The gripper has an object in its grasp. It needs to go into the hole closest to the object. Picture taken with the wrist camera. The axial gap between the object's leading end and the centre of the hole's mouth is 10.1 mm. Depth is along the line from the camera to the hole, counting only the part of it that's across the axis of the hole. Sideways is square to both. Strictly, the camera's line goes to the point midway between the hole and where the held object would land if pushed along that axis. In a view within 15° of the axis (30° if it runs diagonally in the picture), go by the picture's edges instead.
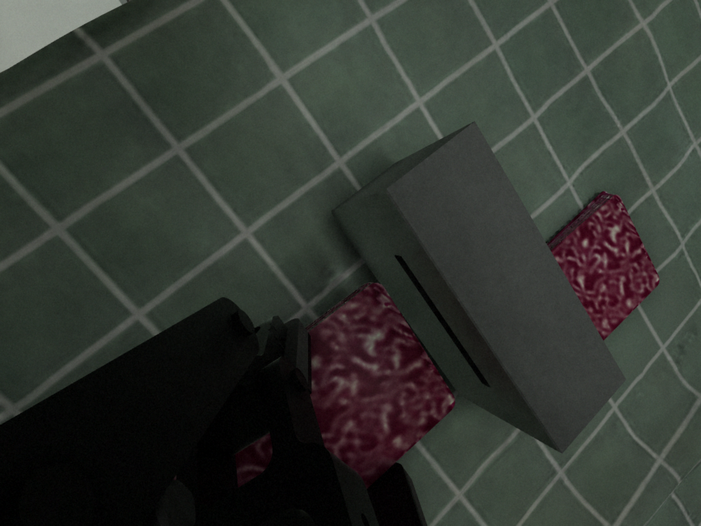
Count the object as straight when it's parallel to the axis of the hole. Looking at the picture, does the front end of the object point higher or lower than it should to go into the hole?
lower
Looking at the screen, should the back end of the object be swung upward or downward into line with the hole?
downward
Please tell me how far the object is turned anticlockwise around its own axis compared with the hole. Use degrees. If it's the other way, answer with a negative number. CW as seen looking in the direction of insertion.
-3
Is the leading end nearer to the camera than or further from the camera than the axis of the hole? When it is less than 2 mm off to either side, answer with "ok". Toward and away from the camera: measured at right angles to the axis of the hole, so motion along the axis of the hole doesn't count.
further
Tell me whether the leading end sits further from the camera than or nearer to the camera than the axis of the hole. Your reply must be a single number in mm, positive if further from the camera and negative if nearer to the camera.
5.2
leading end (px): (418, 342)
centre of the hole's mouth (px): (444, 323)
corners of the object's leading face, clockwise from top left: (377, 279), (382, 280), (456, 400), (450, 396)
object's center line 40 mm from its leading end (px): (330, 416)
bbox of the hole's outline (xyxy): [393, 255, 491, 388]
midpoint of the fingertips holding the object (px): (330, 419)
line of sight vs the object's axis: 75 degrees
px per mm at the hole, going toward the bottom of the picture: 2.9
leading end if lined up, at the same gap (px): (423, 342)
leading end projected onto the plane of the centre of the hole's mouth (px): (438, 324)
